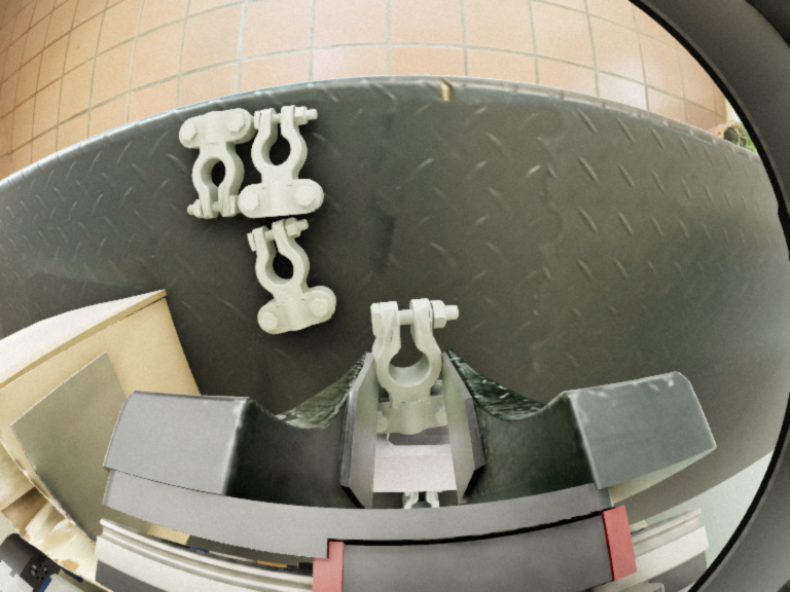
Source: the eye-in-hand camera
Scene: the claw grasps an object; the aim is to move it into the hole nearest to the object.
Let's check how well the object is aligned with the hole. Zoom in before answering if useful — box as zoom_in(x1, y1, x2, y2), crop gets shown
zoom_in(270, 260, 510, 500)
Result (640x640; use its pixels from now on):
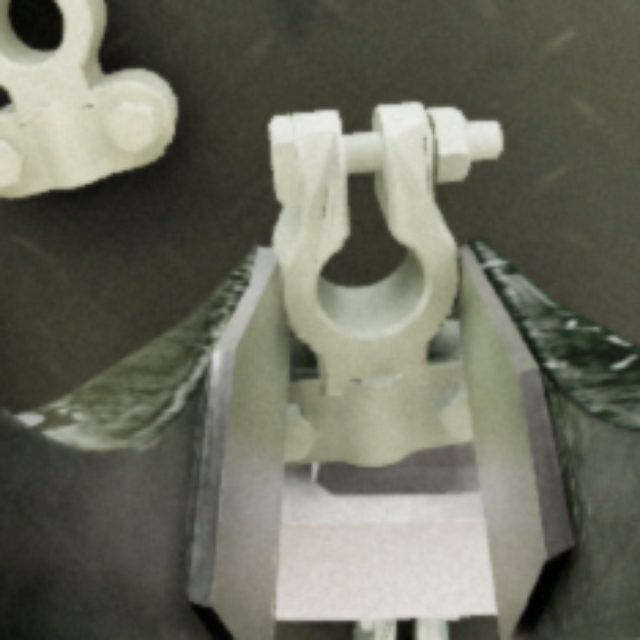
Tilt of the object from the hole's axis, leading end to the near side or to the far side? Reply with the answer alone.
near side
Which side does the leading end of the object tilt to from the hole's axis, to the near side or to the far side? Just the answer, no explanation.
near side
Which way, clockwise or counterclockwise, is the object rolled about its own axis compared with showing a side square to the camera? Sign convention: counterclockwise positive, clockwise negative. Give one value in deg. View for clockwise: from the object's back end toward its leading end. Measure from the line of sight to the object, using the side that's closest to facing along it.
7
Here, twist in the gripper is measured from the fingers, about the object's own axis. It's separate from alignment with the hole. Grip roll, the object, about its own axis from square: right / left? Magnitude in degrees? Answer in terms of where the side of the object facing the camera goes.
right, 7°
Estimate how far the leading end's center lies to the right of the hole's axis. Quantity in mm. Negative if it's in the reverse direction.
-13.5
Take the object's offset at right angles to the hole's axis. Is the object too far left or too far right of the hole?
left
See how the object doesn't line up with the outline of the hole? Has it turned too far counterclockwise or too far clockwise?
counterclockwise
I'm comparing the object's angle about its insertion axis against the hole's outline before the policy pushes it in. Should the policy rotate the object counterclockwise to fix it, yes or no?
No.
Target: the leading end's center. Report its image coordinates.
[372, 437]
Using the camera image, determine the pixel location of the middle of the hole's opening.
[446, 453]
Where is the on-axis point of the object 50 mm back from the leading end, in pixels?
[362, 185]
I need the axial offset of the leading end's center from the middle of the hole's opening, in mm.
4.7 mm
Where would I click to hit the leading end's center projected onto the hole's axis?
[448, 437]
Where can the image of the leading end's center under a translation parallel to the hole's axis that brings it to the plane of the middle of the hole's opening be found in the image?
[371, 452]
